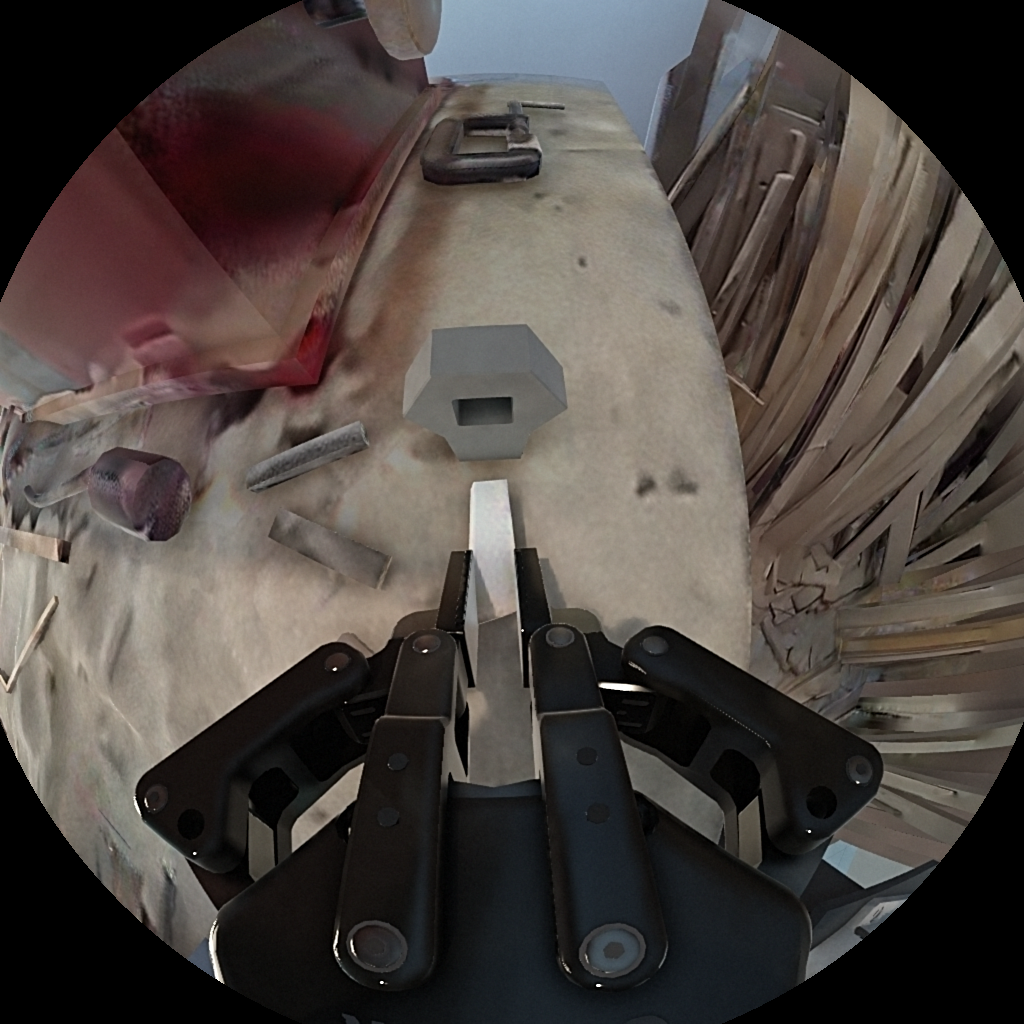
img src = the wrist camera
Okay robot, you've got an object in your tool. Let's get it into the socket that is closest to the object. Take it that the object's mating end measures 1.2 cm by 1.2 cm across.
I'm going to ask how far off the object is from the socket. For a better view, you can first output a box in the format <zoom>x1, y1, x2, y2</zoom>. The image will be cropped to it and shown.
<zoom>340, 340, 620, 620</zoom>
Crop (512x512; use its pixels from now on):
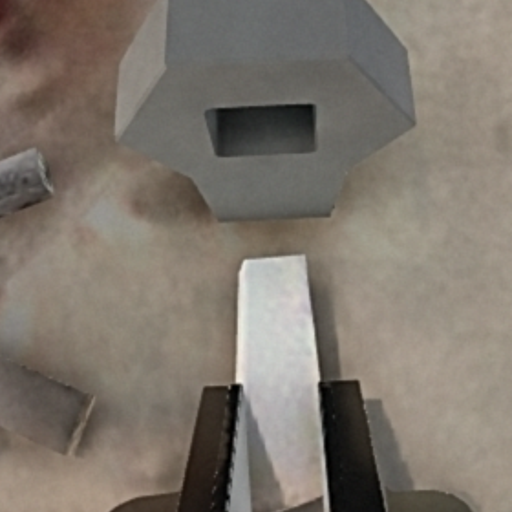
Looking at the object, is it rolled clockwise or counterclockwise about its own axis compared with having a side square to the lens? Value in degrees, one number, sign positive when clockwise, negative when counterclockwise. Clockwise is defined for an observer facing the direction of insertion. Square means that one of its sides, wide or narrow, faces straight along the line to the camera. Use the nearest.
9
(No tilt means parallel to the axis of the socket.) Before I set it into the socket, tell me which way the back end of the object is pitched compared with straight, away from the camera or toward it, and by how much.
Away from the camera by 2°
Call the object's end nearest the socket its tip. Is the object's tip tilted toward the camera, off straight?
Yes.
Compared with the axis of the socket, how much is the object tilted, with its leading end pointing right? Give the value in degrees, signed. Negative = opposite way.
0
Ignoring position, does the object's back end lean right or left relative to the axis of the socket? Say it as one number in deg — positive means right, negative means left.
0
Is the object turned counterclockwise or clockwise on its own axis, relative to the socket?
clockwise
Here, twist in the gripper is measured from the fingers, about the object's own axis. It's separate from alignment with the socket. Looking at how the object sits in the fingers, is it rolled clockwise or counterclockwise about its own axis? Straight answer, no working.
clockwise
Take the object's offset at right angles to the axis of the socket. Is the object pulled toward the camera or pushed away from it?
pushed
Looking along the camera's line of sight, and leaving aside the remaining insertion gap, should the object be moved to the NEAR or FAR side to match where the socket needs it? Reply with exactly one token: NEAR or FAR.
NEAR
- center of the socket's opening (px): (264, 132)
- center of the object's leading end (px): (271, 262)
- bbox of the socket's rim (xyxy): [202, 103, 320, 157]
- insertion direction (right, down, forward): [-0.05, -0.98, 0.20]
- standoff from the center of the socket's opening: 14.6 mm
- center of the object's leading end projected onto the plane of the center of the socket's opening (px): (268, 186)
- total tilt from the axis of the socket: 2 degrees
